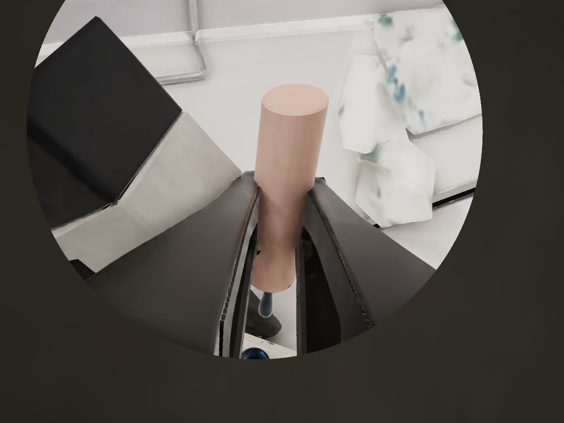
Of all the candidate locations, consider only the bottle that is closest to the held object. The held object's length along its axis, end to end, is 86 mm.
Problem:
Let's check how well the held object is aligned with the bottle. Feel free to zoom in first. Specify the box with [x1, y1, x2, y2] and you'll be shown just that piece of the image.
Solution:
[200, 240, 340, 380]
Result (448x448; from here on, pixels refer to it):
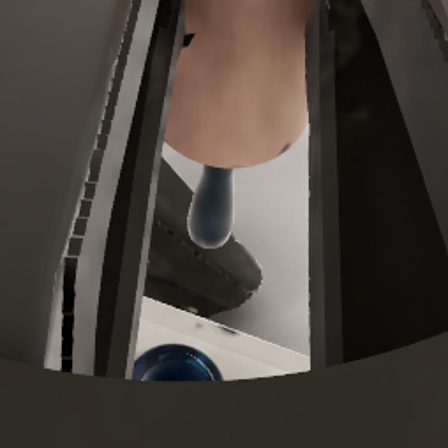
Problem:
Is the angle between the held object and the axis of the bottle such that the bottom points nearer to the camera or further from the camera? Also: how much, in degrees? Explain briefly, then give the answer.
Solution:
Bottom at (208,235)
30 mm back along its center line: (232,65)
If it were straight, that would be at (230,86)
The difference has a component of 21.7 px further from the camera
At about 9.59 px/mm, that's 21.7 / 9.59 = 2.3 mm
Its top leans asin(2.3 / 30) = 4° that way, so its bottom points nearer to the camera
So: Nearer, 4 degrees
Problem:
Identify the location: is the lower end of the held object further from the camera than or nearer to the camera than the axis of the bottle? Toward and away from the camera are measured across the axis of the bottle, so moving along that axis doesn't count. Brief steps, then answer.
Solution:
Bottom at (208,235), bottle at (174,392)
Gap along the axis ≈ 12.3 mm
Pushed straight in, it lands at (201,283)
Its miss has a component of 111.1 px further from the camera
Scale that way ≈ 8.91 px/mm
Offset = 111.1 / 8.91 = 12.5 mm
So: Further
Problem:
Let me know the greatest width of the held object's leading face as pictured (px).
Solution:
42 px
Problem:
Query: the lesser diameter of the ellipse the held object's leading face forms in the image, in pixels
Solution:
37 px
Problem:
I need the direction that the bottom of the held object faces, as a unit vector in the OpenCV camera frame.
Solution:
[-0.10, 0.67, 0.74]
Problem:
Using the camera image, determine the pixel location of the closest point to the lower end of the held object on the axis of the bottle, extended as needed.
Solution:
(179,348)
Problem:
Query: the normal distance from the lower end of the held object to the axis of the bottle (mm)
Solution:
12.6 mm
